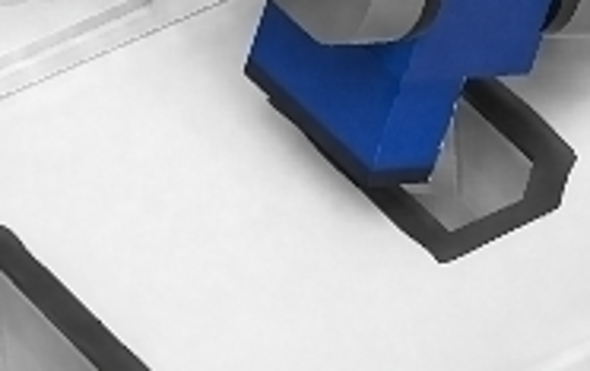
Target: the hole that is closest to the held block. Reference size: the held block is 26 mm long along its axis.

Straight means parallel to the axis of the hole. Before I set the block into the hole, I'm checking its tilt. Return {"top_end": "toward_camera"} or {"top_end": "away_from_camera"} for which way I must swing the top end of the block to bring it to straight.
{"top_end": "toward_camera"}

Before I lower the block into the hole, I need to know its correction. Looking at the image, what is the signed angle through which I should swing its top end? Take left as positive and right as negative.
20°

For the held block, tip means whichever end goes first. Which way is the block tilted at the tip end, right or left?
Left

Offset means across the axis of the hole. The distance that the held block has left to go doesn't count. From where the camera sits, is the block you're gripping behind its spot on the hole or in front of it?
In front

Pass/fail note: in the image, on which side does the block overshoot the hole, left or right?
Left

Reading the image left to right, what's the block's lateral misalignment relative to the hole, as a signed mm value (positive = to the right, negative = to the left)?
-6.7 mm

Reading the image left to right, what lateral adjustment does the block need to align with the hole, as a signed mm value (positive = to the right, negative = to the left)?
+6.7 mm
